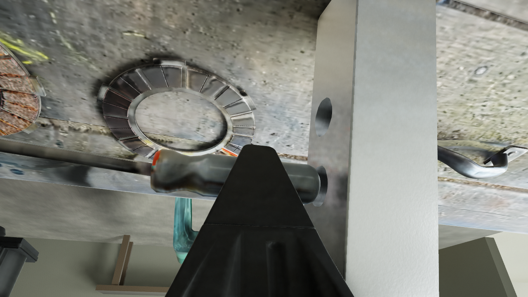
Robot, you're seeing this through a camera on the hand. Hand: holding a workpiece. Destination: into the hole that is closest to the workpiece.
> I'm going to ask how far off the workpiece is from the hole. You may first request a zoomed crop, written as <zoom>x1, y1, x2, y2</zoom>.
<zoom>170, 40, 410, 280</zoom>
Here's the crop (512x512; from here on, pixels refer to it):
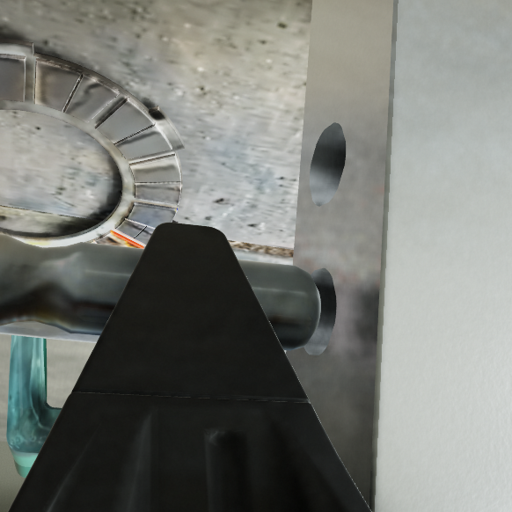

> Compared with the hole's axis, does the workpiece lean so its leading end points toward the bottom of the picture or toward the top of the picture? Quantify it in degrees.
0 degrees

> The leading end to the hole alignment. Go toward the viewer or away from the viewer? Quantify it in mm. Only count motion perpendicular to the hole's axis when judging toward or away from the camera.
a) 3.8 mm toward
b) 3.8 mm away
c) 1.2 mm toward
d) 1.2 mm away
b

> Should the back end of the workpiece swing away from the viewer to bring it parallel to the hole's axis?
no
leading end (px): (311, 311)
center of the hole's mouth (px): (316, 311)
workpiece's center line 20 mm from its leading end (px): (198, 297)
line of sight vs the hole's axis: 66 degrees
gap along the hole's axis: 2.7 mm
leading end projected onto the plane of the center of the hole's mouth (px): (325, 313)
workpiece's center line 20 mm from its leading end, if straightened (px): (199, 297)
